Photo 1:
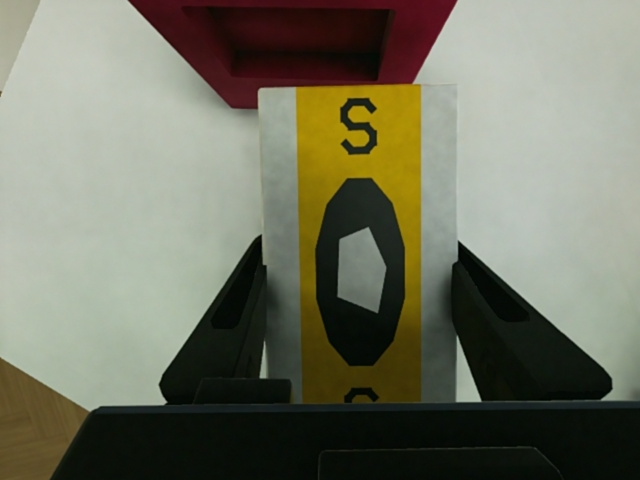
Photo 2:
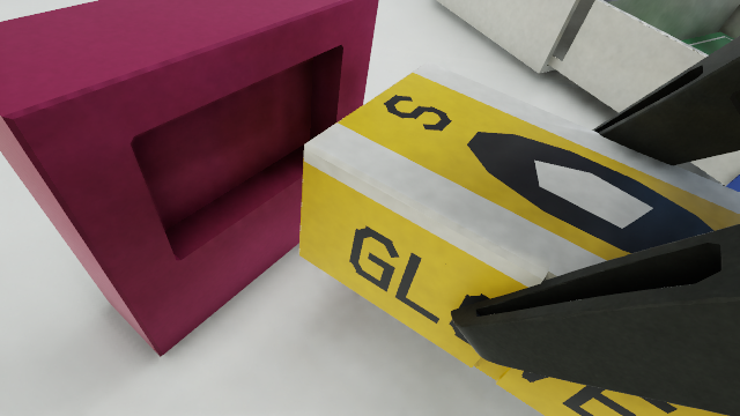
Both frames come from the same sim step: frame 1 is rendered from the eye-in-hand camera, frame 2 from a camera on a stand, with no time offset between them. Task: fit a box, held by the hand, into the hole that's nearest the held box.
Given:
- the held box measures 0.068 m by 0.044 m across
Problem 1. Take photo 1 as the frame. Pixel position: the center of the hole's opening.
(296, 50)

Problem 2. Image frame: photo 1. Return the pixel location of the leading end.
(351, 110)

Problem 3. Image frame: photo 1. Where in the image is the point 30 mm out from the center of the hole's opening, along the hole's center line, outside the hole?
(292, 126)

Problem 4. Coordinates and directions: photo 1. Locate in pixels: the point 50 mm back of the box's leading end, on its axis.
(353, 231)

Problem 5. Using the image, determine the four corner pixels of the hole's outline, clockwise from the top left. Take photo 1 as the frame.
(178, 5), (397, 9), (377, 81), (231, 77)

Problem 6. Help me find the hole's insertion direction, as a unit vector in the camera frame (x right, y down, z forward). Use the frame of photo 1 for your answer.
[0.06, -1.00, -0.07]

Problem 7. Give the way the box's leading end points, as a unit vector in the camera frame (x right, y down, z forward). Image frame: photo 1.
[-0.02, -1.00, -0.05]

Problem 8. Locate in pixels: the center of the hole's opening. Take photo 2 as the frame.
(263, 149)

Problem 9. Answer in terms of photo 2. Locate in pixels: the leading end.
(365, 152)

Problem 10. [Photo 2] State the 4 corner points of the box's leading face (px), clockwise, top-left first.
(301, 142), (427, 59), (400, 158), (296, 256)

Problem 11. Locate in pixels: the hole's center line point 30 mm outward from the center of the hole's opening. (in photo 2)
(335, 200)

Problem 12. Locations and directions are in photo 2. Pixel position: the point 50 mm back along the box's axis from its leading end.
(505, 225)

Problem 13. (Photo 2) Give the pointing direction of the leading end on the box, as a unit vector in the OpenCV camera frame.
[-0.83, -0.47, 0.29]

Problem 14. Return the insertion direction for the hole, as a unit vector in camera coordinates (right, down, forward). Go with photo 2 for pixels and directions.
[-0.78, -0.53, 0.32]

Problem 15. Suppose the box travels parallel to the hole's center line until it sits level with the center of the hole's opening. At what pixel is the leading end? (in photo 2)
(315, 122)

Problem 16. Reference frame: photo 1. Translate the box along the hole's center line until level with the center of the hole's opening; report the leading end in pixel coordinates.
(355, 53)

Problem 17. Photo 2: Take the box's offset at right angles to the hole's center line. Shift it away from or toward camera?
Toward

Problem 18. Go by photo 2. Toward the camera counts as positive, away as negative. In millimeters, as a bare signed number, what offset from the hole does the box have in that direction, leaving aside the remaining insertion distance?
-17

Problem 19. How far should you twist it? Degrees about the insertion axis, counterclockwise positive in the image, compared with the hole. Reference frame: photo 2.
+3

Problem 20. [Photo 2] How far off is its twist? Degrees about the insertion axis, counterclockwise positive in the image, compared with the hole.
-3

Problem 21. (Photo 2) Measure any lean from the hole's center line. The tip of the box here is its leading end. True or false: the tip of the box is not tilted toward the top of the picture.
True

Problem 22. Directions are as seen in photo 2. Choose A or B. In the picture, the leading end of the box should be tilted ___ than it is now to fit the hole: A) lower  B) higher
B

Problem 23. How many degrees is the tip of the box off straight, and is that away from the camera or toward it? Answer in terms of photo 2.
2°, toward the camera

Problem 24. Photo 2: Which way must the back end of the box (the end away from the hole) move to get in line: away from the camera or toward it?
Toward it
